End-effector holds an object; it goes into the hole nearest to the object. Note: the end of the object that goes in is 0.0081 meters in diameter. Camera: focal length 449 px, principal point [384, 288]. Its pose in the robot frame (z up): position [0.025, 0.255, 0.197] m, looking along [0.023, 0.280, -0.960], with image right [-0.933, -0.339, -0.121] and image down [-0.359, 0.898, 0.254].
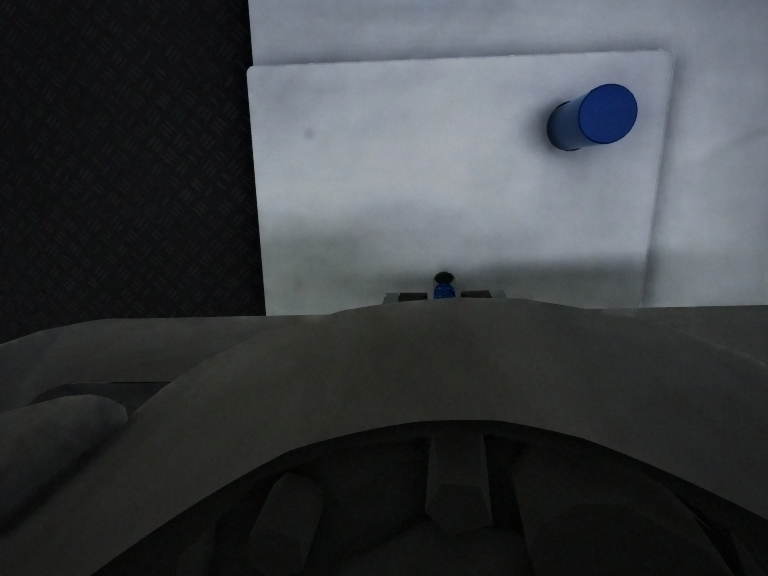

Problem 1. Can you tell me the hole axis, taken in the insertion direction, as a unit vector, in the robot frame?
[0.00, 0.00, -1.00]
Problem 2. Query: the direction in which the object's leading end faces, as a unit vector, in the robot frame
[0.07, -0.17, -0.98]
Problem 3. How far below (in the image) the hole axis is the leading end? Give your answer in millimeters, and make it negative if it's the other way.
2
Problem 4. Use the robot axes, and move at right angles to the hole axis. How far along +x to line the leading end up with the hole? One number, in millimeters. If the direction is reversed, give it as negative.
1
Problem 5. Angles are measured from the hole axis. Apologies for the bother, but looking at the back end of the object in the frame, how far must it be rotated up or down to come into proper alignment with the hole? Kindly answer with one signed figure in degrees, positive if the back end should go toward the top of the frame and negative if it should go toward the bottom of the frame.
+11°
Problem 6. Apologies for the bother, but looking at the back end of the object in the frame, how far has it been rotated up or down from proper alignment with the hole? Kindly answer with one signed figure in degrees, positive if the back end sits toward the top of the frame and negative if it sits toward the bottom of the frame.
-11°
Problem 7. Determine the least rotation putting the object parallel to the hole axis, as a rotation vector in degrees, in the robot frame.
[10, 4, 0]
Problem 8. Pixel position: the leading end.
[444, 292]
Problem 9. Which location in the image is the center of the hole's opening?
[444, 282]
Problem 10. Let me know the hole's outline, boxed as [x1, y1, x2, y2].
[433, 271, 455, 293]
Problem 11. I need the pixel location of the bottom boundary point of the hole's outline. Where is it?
[443, 293]
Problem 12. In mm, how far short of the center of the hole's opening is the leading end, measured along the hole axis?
Unclear from nearly end-on: probably 0 to 11 mm. A side view would help.
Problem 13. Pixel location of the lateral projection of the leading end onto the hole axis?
[444, 287]
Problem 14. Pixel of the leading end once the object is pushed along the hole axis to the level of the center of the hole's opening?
[444, 287]
